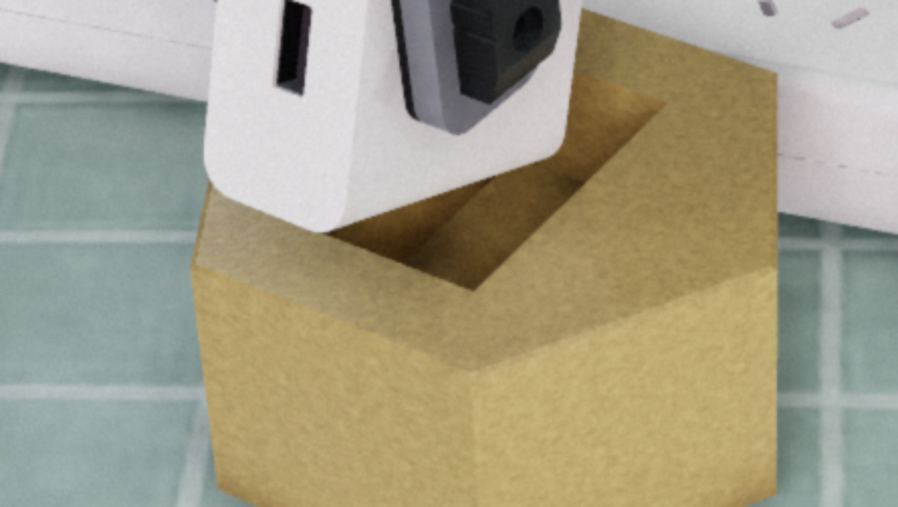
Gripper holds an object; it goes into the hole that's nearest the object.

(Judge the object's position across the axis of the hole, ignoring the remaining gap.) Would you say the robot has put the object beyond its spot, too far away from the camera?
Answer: No
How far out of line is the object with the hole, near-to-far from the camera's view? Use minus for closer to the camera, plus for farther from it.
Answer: -15.2 mm
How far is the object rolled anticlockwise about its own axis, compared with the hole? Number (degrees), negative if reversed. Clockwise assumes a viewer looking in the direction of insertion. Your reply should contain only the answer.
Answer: -4.8
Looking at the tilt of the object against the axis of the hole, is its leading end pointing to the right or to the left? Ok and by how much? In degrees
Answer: Left, 9.9°
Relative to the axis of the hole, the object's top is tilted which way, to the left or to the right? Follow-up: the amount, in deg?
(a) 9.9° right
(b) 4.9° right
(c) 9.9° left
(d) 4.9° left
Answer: a
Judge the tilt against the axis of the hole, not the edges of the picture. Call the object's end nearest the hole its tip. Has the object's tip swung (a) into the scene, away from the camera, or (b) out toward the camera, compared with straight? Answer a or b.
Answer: b
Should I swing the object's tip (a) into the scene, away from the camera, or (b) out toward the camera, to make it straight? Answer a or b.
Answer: a
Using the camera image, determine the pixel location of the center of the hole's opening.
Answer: (492, 164)
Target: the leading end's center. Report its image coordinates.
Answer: (384, 177)
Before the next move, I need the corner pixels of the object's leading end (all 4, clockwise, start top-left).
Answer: (209, 190), (432, 121), (550, 165), (331, 239)
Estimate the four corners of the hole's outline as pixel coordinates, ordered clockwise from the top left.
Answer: (309, 228), (509, 48), (668, 102), (473, 291)
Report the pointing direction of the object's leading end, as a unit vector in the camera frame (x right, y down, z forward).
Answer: [-0.12, 0.93, 0.36]
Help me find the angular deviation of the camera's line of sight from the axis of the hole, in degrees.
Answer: 53.3°
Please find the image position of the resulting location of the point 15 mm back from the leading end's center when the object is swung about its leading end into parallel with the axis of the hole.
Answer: (377, 90)
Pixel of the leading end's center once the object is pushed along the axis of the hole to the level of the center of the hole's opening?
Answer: (389, 235)
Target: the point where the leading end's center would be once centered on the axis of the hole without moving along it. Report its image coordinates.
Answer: (489, 106)
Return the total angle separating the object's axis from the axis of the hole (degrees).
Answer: 19.2°
